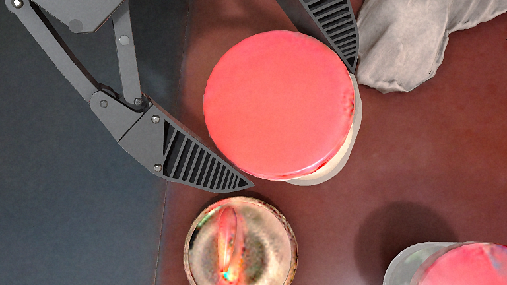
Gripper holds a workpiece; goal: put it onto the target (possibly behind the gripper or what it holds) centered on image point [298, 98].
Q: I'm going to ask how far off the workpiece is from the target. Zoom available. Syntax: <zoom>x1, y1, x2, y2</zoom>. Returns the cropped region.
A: <zoom>150, 0, 420, 270</zoom>
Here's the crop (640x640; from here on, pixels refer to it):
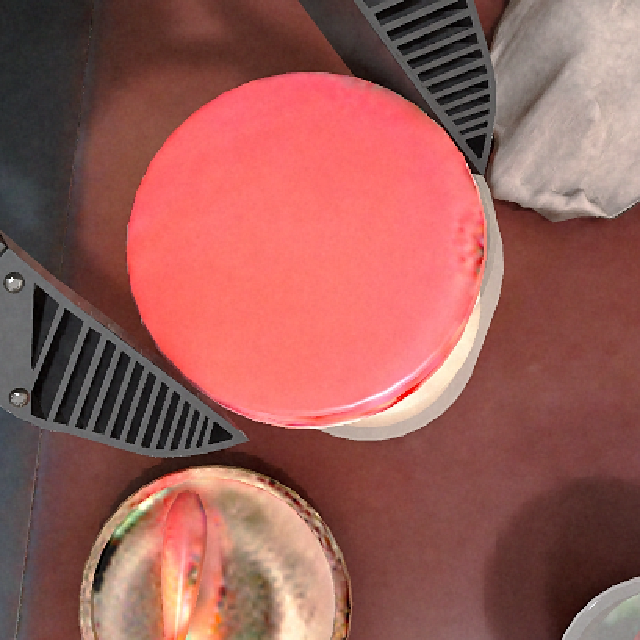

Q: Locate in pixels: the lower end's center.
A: x=307, y=259

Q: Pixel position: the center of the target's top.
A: x=352, y=233

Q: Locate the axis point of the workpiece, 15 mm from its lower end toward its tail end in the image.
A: x=301, y=239

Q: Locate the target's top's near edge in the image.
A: x=383, y=370

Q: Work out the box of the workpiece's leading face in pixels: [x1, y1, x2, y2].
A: [142, 100, 480, 428]

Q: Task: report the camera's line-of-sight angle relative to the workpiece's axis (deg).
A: 16°

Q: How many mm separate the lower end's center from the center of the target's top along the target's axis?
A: 16.0 mm

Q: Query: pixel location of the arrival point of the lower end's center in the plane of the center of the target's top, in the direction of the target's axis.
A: x=313, y=279

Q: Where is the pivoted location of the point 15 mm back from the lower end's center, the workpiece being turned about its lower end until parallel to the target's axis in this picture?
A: x=301, y=238

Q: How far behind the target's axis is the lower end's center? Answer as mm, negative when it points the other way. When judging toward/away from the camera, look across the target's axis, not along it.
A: -8.4

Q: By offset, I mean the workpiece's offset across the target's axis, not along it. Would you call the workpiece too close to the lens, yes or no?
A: Yes

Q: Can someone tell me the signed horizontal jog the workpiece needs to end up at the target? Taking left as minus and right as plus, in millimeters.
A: +10.9 mm

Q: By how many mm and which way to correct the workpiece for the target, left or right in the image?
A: 10.9 mm right

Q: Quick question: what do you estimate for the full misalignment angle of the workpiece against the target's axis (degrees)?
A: 1°
